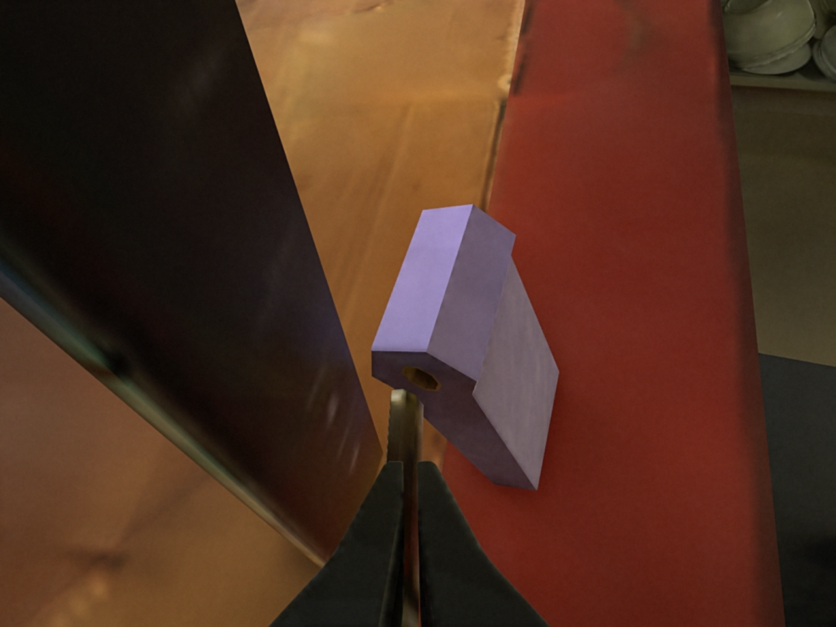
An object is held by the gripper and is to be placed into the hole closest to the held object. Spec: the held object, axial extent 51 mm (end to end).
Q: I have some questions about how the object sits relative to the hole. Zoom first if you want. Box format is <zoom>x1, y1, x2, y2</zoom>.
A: <zoom>310, 310, 520, 520</zoom>
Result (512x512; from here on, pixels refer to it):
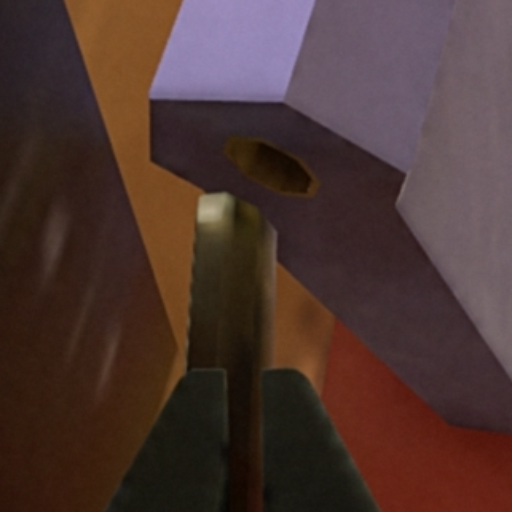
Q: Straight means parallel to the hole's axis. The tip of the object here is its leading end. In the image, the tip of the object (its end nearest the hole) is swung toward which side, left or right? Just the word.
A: left
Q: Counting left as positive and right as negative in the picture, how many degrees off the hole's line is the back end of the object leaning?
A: -12°
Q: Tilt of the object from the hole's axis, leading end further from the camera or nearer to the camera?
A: further
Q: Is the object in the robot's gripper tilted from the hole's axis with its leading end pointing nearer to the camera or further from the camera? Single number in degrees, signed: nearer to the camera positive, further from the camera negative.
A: -18
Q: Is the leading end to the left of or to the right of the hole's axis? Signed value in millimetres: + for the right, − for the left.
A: -2
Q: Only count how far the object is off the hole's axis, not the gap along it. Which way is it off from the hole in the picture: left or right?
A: Left
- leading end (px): [236, 218]
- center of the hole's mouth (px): [271, 167]
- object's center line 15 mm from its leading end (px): [229, 359]
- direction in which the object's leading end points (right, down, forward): [0.03, -0.69, 0.73]
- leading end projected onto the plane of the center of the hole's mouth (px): [254, 161]
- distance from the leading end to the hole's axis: 2 mm
